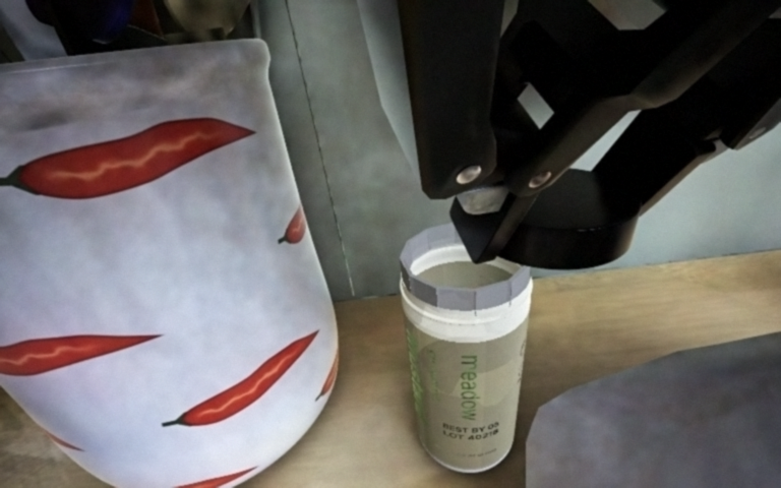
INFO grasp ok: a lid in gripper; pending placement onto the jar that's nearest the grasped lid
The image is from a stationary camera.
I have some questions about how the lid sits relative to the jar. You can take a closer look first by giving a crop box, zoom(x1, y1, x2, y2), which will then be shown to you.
zoom(280, 38, 730, 488)
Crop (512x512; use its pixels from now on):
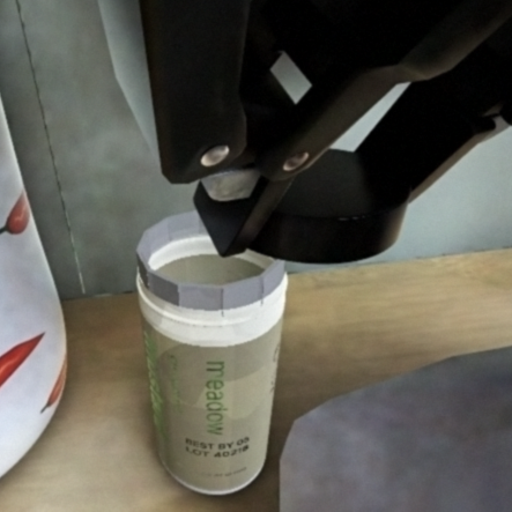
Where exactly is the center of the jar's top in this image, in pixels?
[208, 243]
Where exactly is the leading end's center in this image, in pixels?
[302, 216]
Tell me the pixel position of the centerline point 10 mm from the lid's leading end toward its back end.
[306, 186]
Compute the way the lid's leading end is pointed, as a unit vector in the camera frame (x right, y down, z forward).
[0.10, 0.85, 0.52]
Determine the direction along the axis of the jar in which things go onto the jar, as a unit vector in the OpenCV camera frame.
[0.12, 0.85, 0.51]
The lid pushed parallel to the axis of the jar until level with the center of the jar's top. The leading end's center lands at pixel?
[301, 227]
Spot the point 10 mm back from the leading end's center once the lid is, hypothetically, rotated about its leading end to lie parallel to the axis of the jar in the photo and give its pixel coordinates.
[305, 186]
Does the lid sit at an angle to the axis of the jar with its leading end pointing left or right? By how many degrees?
1° left
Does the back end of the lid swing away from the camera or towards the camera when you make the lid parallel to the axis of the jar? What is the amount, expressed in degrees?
0°
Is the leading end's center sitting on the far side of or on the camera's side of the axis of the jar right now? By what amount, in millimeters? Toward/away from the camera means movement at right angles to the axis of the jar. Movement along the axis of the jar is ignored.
11.4 mm to the far side
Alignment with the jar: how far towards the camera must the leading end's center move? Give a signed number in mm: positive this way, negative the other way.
+11.4
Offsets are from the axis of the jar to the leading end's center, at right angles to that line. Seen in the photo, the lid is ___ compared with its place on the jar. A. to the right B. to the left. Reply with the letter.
A
